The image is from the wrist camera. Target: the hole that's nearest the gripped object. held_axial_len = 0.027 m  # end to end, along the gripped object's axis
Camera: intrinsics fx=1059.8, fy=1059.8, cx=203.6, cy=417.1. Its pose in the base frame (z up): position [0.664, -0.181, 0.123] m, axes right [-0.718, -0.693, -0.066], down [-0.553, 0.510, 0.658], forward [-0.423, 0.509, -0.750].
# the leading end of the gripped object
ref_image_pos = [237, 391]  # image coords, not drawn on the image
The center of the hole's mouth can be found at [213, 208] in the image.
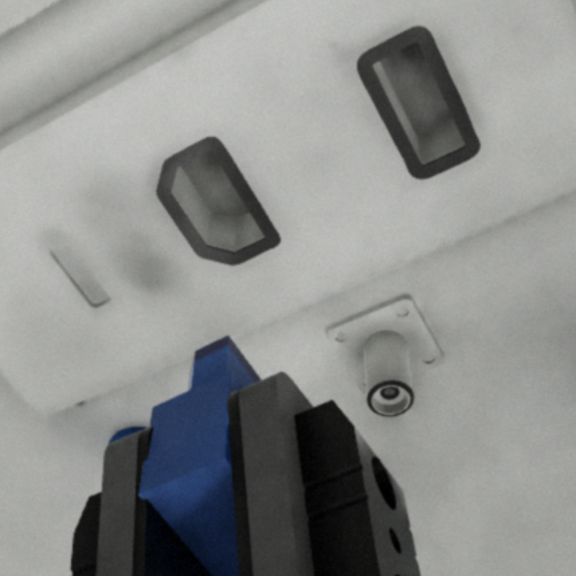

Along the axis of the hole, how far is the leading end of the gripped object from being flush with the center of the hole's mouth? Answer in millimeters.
42.9 mm
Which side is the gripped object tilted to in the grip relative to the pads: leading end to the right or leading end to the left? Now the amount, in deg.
0°
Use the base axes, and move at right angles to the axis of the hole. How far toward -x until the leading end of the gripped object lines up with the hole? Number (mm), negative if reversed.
-6.7
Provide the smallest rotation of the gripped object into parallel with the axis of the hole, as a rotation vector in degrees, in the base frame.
[-1, -1, 0]
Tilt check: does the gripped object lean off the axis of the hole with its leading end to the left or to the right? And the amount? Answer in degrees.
0°
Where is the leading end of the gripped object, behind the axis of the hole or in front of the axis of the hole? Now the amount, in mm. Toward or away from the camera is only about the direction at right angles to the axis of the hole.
3.2 mm behind
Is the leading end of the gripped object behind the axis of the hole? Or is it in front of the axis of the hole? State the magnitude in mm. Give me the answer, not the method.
3.2 mm behind
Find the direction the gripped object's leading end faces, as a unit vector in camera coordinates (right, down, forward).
[0.06, -0.65, 0.76]
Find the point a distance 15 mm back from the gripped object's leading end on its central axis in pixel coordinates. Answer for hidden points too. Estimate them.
[233, 465]
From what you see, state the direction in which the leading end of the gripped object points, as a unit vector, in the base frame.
[-0.01, 0.01, -1.00]
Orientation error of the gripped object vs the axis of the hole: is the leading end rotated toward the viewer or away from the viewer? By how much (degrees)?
1° away
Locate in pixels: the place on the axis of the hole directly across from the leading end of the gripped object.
[195, 369]
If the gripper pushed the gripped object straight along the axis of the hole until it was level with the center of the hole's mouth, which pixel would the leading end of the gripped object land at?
[248, 228]
